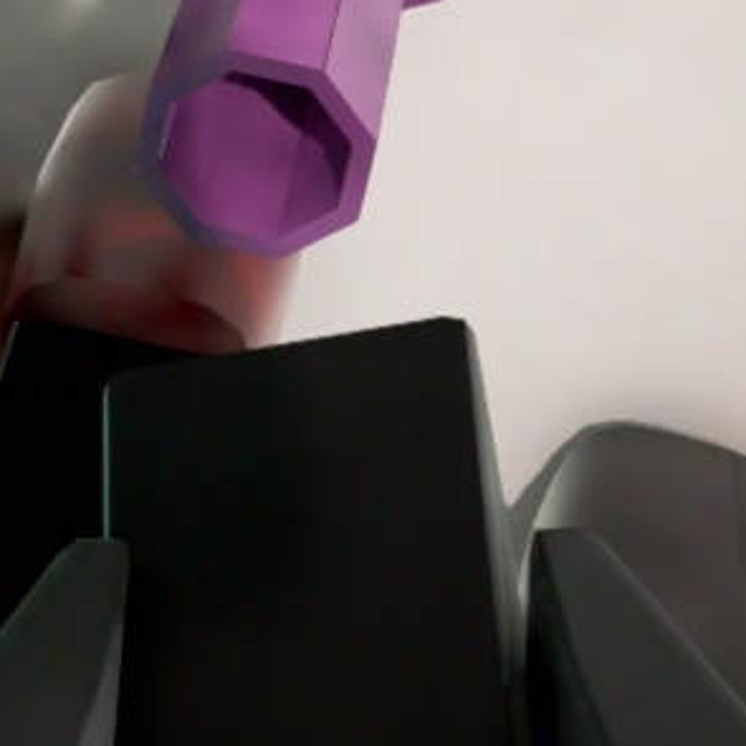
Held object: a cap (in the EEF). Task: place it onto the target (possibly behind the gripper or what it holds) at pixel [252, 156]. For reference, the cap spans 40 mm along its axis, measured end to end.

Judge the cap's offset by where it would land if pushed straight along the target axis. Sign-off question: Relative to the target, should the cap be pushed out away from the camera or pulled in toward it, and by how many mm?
In toward the camera, 5.2 mm

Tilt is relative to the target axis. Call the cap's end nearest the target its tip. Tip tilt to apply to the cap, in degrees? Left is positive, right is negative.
-8.5°

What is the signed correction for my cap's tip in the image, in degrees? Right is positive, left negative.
8.5°

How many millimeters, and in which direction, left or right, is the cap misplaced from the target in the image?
7.7 mm, right

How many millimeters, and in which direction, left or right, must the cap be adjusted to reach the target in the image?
7.7 mm, left

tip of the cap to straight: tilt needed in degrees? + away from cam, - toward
-3.5°

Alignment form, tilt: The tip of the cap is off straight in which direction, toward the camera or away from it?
The tip is off straight by 3.5° away from the camera.

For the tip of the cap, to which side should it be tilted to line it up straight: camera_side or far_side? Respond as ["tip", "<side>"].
["tip", "camera_side"]
